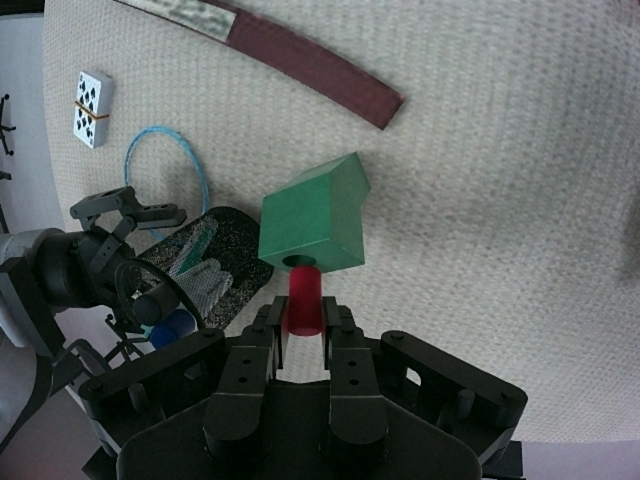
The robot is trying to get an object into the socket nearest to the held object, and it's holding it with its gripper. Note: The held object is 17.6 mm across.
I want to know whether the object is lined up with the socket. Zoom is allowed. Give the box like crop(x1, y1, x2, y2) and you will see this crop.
crop(220, 220, 370, 370)
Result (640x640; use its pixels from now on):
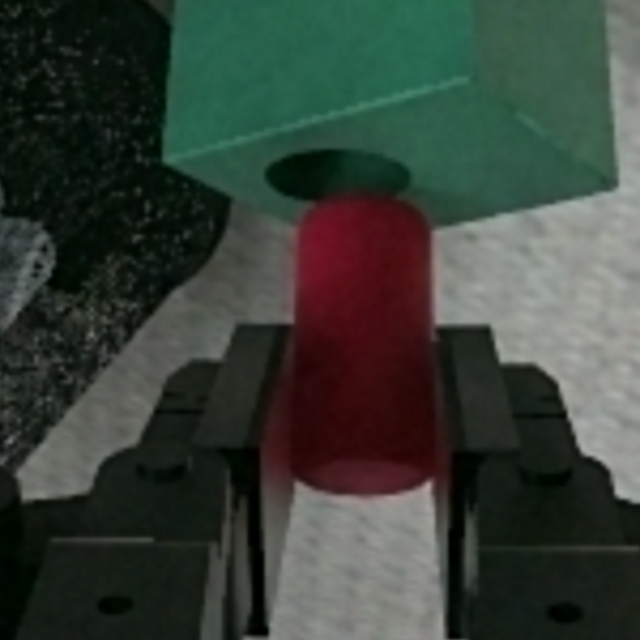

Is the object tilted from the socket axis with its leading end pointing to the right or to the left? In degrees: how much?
0 degrees

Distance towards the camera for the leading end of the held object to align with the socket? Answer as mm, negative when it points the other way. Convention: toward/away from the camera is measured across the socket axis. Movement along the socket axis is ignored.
8.0

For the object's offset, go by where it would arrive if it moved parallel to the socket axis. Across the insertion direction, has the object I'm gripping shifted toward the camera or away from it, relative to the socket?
It has shifted away from the camera.

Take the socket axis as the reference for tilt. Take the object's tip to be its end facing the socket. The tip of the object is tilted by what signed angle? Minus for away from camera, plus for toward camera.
-10°
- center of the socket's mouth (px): (338, 178)
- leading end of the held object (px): (364, 222)
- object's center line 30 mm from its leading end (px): (363, 441)
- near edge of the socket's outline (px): (337, 149)
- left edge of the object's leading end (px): (296, 221)
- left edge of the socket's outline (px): (263, 177)
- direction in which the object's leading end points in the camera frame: [-0.02, -0.81, 0.58]
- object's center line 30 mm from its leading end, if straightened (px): (362, 451)
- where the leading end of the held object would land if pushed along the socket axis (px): (364, 201)
